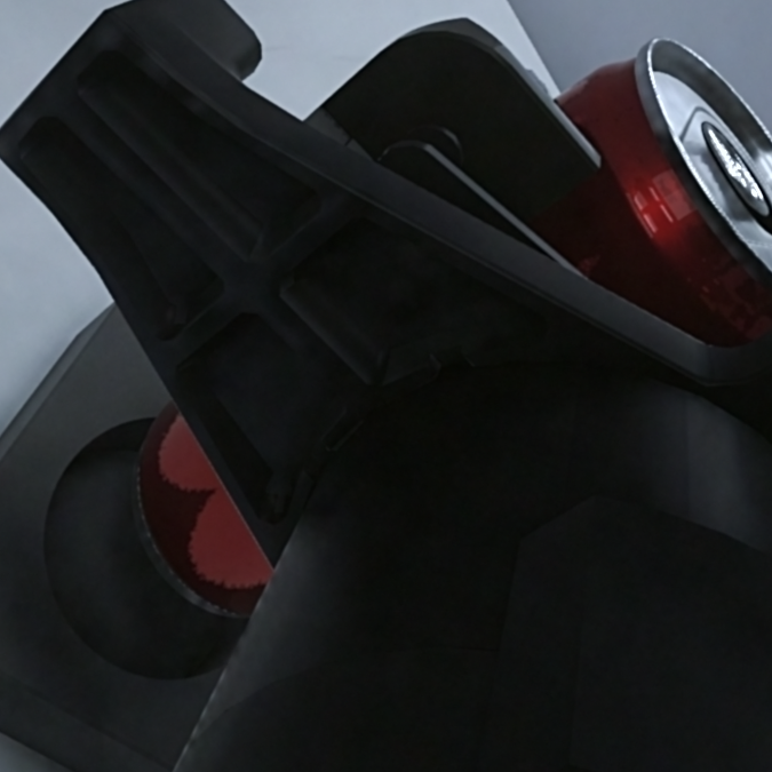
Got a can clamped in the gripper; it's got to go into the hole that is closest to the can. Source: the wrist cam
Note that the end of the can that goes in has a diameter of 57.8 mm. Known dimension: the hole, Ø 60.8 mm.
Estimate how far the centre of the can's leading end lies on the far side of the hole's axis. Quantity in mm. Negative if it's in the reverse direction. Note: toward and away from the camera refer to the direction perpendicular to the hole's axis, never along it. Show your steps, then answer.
Leading end at x=231, y=505, hole at x=174, y=539
Gap along the axis ≈ 9.9 mm
Pushed straight in, it lands at x=209, y=518
Its miss has a component of 40.6 px further from the camera
Scale that way ≈ 3.77 px/mm
Offset = 40.6 / 3.77 = 10.8 mm
=> 10.8
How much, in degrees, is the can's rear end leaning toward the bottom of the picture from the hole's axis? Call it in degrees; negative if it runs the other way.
-2
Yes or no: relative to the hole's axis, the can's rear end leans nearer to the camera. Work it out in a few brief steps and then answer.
Leading end at x=231, y=505
50 mm back along its center line: x=367, y=417
If it were straight, that would be at x=360, y=431
The difference has a component of 13.3 px further from the camera
At about 3.45 px/mm, that's 13.3 / 3.45 = 3.9 mm
Its rear end leans asin(3.9 / 50) = 4° that way, so its leading end points nearer to the camera
=> no
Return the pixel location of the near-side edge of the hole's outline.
x=58, y=607
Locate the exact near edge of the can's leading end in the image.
x=144, y=555
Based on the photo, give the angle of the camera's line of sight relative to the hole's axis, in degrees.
33 deg
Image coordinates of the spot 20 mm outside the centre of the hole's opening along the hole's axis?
x=220, y=513
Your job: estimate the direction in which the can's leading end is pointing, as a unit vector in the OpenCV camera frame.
[-0.71, 0.51, 0.48]
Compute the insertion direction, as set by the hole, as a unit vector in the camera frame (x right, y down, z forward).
[-0.69, 0.47, 0.55]
